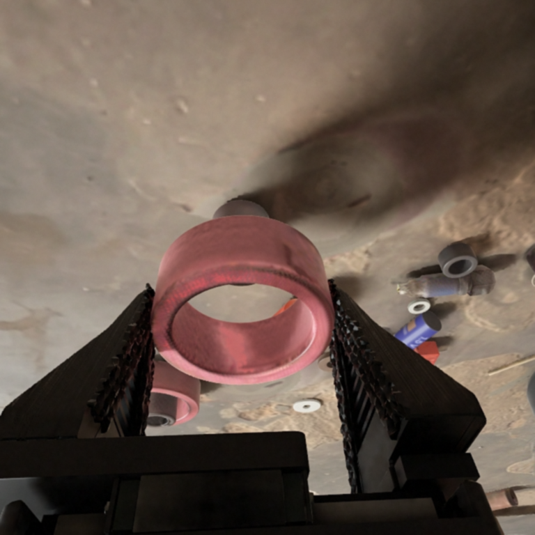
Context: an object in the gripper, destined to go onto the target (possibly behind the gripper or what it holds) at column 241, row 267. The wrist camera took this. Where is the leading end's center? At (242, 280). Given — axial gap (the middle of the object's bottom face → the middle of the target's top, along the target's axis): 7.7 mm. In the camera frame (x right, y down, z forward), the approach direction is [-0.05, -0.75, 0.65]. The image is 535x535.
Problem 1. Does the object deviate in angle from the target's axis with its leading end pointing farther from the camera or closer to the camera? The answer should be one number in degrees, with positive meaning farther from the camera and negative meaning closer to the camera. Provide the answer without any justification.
+6
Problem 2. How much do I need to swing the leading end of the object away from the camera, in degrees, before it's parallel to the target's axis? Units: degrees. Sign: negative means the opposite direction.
-6
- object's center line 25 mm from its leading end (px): (243, 326)
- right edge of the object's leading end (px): (323, 278)
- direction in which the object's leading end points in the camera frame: [-0.06, -0.68, 0.73]
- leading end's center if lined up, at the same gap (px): (242, 280)
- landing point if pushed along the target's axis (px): (242, 267)
